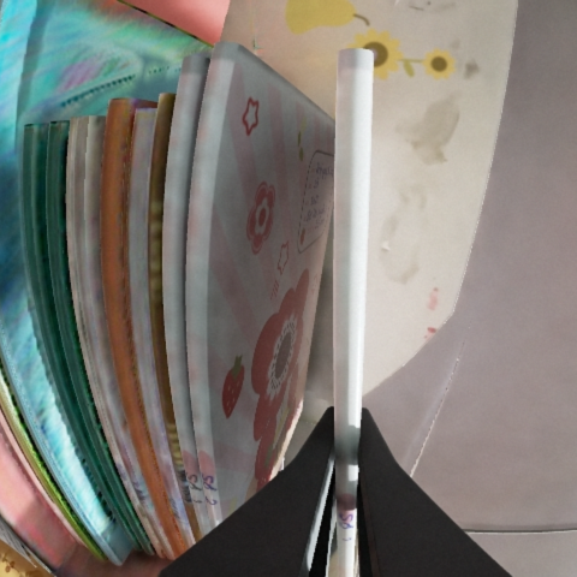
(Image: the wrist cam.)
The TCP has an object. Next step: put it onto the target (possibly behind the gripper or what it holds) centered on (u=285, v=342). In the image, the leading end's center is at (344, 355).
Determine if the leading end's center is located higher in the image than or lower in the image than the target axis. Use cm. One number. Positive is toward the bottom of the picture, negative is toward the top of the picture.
-0.06
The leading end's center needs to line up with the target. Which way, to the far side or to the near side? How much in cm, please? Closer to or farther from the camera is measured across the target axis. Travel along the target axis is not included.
Can't tell exactly from this view: probably between 0.70 cm to the near side and 0.50 cm to the far side. A closer look or another angle would help.
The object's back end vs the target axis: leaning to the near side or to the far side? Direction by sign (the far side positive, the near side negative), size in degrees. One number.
0.5
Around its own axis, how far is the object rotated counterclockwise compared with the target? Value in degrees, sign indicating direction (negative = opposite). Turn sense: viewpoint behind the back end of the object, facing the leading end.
1.6
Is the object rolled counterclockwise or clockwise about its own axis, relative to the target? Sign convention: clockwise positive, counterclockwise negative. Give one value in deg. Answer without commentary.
-1.6
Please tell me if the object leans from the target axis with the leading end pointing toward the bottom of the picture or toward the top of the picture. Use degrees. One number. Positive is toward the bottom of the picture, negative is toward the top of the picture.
11.0
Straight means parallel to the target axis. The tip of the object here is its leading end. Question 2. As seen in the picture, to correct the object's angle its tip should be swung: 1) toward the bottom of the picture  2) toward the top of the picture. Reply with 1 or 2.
2
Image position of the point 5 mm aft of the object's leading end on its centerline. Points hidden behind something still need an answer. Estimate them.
(355, 355)
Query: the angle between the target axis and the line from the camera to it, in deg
78.2°
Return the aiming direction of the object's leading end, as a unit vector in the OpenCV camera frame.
[-1.00, -0.03, -0.01]
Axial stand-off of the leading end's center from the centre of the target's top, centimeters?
2.84 cm
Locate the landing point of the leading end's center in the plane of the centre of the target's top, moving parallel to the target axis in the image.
(286, 341)
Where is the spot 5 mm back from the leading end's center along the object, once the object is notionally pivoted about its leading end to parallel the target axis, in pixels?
(354, 357)
